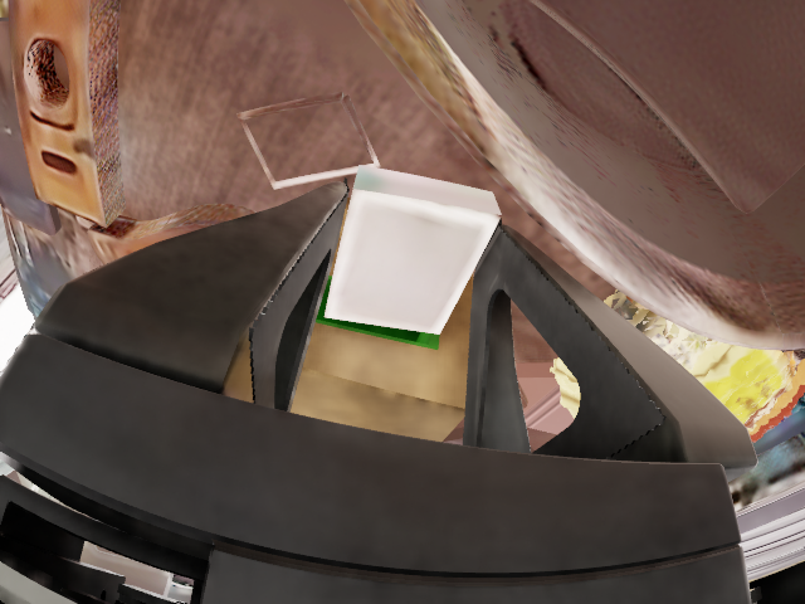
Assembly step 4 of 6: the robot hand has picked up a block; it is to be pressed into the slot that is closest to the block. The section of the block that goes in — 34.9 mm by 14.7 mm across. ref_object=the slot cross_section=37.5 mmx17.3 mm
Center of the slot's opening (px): (372, 312)
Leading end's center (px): (383, 311)
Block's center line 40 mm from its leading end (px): (424, 200)
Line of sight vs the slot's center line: 41°
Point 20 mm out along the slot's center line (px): (387, 266)
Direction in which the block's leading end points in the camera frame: [-0.27, 0.68, 0.68]
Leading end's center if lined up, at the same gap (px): (373, 308)
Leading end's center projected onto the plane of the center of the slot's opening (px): (382, 315)
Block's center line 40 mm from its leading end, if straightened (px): (421, 205)
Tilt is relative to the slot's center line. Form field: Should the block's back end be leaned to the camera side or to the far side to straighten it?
The back end should be leaned 4° to the camera side.
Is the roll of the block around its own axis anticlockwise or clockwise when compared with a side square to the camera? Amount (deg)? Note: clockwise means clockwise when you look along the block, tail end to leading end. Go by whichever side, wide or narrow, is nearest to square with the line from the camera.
Anticlockwise, 12°
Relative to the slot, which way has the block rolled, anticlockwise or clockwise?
Anticlockwise
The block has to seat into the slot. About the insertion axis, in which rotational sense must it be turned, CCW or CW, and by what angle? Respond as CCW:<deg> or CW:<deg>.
CW:6
